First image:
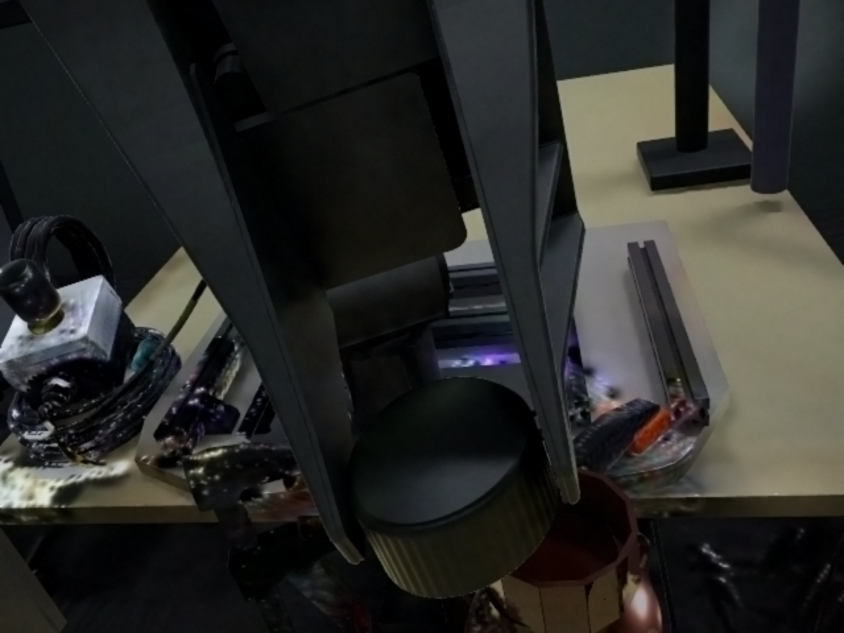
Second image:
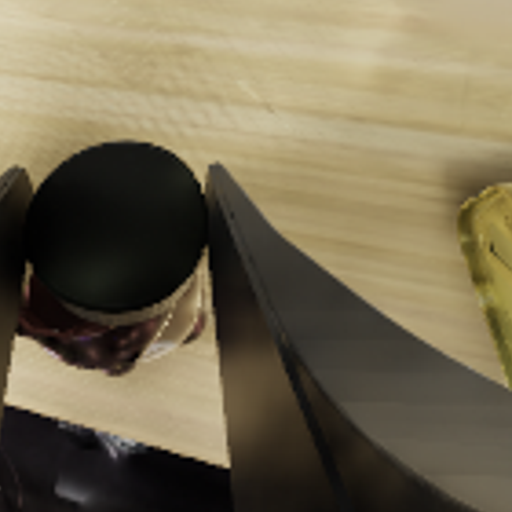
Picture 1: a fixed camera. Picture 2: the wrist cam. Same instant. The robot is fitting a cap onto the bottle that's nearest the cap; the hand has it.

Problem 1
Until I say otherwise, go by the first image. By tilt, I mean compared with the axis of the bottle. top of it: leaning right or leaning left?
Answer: left
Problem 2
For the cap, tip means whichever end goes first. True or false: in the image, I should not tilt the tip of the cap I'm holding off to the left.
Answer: False
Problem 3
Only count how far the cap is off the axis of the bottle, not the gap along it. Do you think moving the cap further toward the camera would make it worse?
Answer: Yes
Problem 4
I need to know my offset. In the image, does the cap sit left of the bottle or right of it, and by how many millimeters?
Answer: Left of it, 17.6 mm
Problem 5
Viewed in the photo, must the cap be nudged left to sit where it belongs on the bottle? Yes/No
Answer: No
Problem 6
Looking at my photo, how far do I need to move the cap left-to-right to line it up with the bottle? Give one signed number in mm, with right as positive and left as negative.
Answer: +17.6 mm
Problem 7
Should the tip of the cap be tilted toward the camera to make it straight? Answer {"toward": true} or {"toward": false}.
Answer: {"toward": true}
